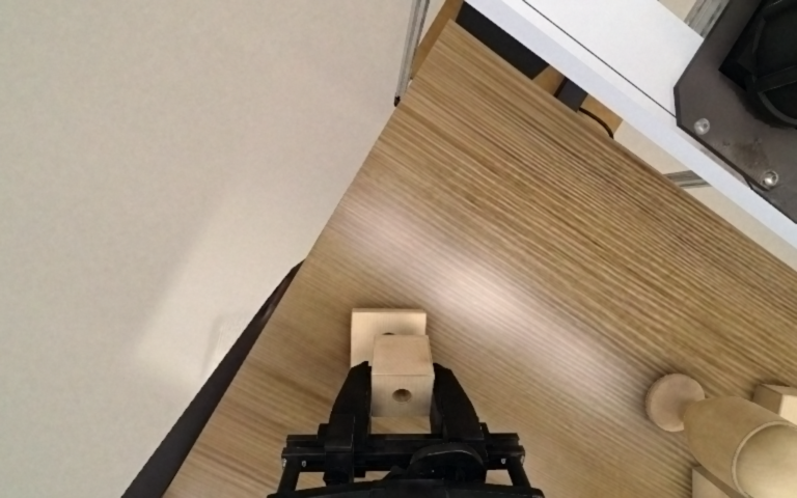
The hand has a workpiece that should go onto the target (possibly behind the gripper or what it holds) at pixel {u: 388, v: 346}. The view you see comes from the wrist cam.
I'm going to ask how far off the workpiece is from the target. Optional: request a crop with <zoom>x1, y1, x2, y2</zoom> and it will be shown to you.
<zoom>300, 260, 480, 440</zoom>
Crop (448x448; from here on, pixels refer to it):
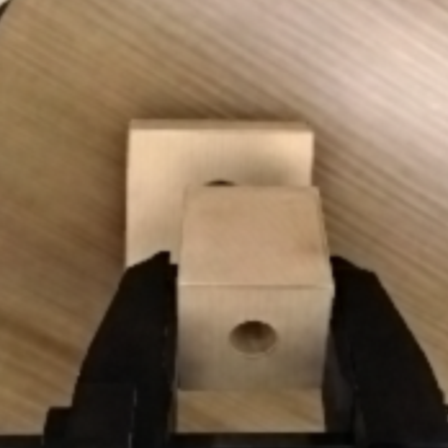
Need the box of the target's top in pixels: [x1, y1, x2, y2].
[123, 129, 315, 300]
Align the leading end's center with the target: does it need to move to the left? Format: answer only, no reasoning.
Yes
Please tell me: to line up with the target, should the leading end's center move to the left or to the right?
Left
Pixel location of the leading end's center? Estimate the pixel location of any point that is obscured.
[249, 234]
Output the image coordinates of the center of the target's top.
[219, 215]
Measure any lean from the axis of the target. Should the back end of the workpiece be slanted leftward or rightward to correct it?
It should be slanted rightward.
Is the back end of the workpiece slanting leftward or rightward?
It slants leftward.
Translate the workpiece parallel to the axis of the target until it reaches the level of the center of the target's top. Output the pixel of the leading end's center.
[245, 215]
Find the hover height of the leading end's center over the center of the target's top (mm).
11.2
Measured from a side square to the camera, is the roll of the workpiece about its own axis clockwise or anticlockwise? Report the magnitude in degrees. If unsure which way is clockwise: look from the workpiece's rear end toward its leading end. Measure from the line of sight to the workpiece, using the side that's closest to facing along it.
4 deg clockwise
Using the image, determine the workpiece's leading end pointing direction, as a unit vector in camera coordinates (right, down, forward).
[-0.02, -0.42, 0.91]
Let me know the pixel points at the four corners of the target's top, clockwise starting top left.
[126, 129], [315, 130], [308, 299], [123, 300]
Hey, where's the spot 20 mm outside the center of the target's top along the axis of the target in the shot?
[223, 252]
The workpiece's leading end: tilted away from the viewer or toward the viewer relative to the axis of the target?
Toward
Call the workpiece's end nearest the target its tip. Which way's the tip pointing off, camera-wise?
Toward the camera.
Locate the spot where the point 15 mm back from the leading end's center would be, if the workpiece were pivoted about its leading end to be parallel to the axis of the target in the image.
[254, 264]
